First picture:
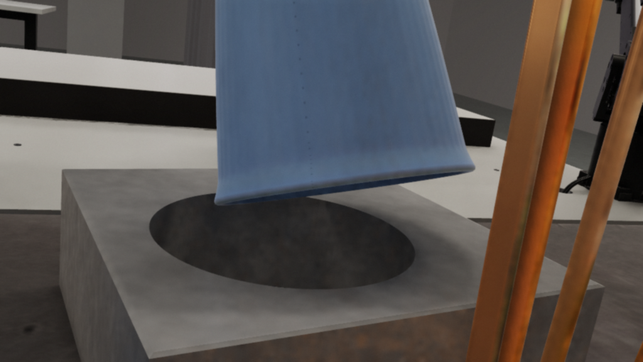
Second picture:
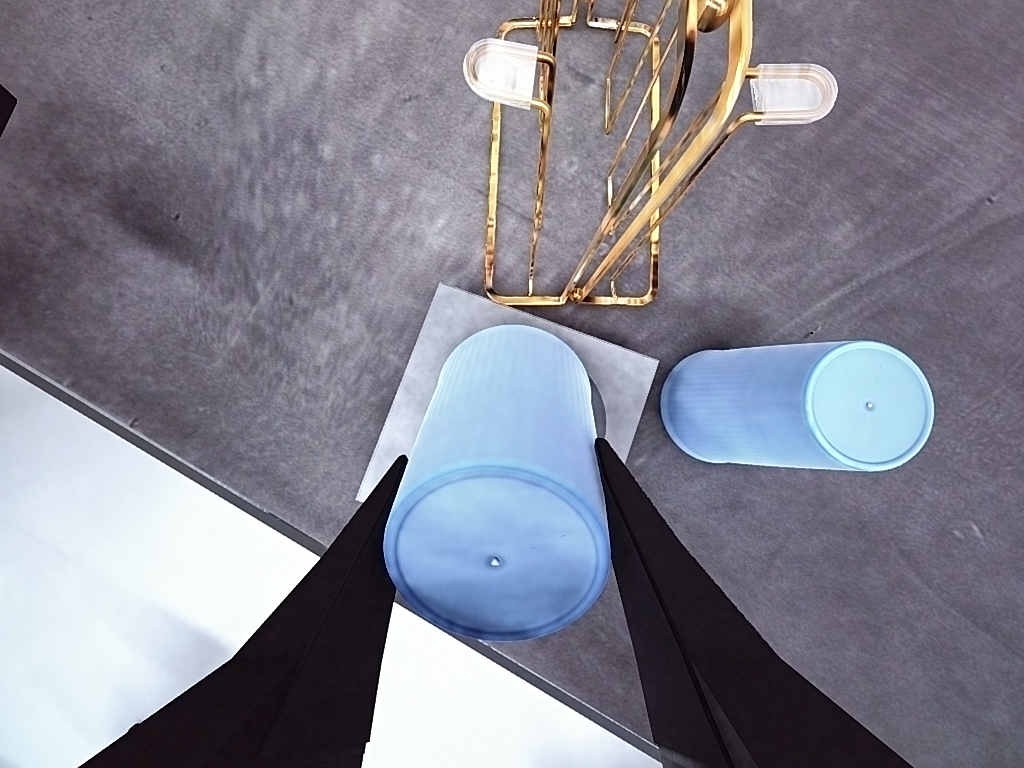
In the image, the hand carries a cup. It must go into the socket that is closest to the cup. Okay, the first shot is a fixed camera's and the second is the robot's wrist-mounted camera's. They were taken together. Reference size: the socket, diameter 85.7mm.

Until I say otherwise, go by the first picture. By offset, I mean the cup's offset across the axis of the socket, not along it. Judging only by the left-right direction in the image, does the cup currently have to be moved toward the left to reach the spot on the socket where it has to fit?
Yes
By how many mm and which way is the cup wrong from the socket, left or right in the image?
17.4 mm right
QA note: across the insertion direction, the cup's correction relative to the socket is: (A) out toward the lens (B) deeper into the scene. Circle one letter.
A
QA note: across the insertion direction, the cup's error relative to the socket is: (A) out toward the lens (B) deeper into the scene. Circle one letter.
B
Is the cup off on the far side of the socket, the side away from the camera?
Yes
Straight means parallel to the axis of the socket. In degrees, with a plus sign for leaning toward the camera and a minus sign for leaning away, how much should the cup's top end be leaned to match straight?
+17.4°
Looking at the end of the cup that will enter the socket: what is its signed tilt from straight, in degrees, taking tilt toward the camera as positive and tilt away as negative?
17.4°
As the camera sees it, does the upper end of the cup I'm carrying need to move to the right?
Yes
